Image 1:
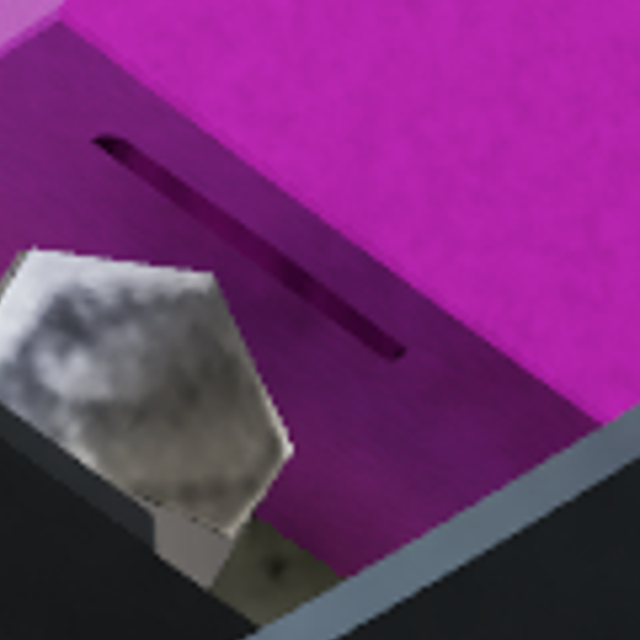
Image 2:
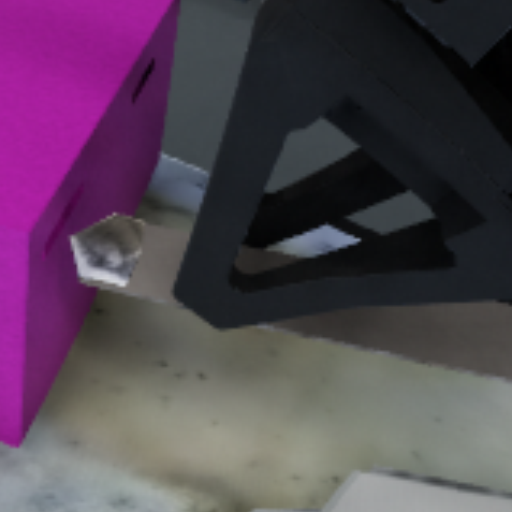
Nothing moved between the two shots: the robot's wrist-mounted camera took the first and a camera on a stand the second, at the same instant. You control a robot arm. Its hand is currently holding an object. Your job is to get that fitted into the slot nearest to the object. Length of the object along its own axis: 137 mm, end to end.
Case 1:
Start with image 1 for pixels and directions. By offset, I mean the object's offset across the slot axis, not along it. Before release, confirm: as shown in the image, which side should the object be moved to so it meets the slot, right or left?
Right
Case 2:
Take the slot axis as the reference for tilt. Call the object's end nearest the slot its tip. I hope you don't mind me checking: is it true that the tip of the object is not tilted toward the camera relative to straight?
Yes
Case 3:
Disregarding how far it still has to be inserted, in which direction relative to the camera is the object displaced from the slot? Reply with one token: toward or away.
away
